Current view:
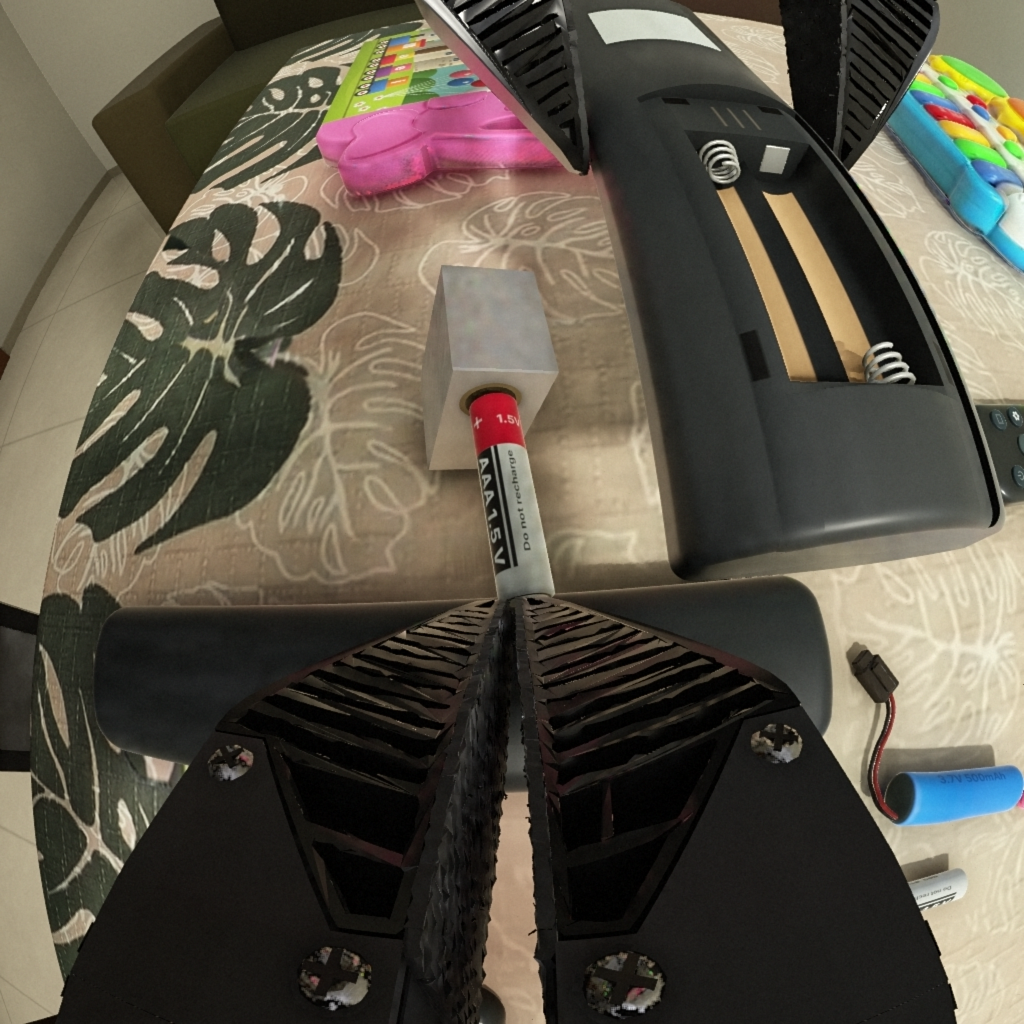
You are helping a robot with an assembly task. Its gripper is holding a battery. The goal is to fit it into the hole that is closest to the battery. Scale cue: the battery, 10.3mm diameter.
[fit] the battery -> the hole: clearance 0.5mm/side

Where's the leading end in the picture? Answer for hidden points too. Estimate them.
[492, 402]

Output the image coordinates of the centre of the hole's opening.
[490, 401]

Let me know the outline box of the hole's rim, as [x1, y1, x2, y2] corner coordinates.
[465, 386, 515, 415]

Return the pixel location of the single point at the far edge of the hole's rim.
[492, 414]

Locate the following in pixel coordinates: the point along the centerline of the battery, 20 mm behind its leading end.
[506, 482]

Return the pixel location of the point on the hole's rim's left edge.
[465, 405]

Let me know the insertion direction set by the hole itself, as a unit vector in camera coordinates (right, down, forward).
[-0.15, -0.92, 0.36]

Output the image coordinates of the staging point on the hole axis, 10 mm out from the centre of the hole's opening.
[496, 440]

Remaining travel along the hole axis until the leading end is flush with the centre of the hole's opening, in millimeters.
1.8 mm

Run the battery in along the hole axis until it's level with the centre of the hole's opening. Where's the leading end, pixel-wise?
[491, 395]

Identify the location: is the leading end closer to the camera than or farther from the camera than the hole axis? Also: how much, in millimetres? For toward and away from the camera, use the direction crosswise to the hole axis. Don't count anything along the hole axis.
2.5 mm closer

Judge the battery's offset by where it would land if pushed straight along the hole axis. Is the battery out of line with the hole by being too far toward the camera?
Yes

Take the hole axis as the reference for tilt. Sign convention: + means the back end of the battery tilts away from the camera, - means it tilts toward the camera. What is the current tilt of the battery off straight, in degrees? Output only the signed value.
-4

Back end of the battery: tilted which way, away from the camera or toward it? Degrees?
Toward the camera, 4°

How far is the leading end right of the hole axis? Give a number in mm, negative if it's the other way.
0.3

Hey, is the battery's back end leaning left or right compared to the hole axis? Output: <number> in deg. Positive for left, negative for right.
-1
